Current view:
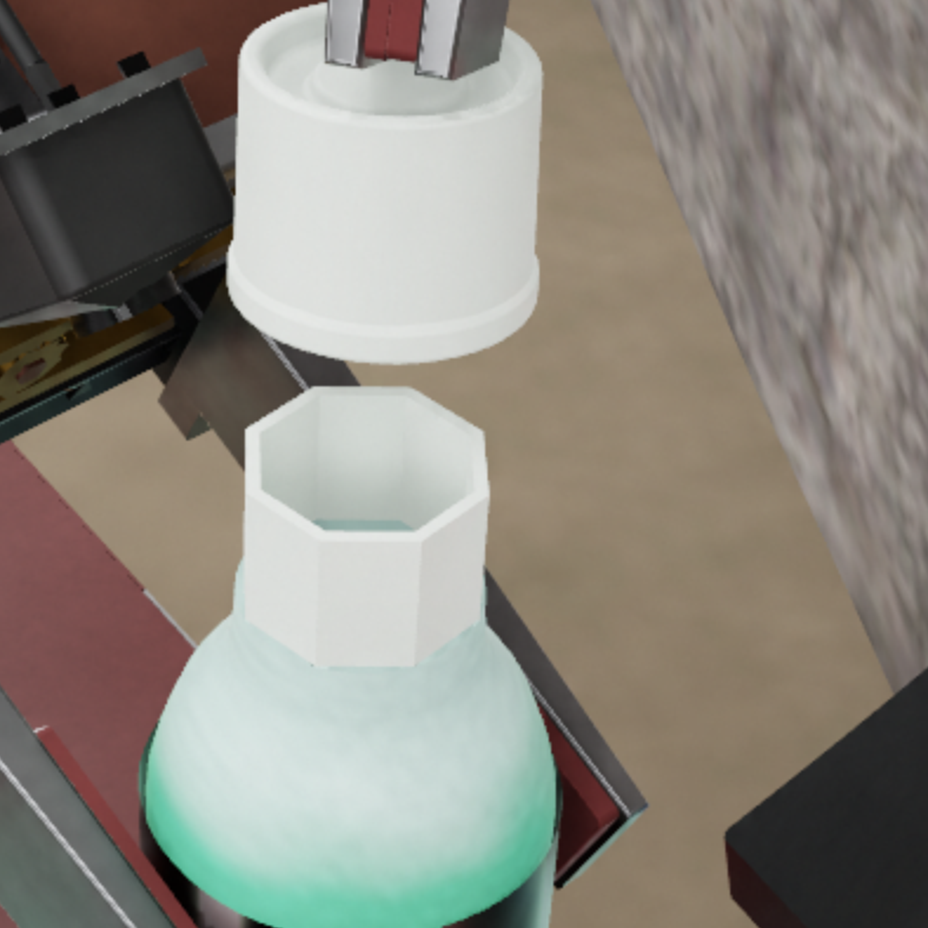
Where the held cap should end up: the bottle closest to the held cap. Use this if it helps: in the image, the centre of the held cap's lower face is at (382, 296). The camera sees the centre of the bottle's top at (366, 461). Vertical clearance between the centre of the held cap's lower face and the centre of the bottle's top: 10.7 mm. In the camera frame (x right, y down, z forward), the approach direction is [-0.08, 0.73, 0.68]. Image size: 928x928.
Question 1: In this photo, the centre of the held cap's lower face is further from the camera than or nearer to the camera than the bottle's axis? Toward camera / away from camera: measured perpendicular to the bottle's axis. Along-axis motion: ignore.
further
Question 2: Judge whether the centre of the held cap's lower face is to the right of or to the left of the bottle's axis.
right
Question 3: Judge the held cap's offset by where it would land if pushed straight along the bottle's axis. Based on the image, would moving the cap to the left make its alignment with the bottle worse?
No
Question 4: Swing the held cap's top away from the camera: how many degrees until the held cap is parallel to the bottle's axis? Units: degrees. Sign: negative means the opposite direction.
-8.5
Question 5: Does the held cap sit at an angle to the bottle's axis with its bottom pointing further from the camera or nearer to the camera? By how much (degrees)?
nearer, 8.5 deg
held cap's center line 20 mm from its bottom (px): (389, 114)
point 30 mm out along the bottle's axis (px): (376, 215)
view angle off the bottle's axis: 50.3 deg
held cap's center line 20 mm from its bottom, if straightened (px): (390, 130)
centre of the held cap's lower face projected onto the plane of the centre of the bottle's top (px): (379, 380)
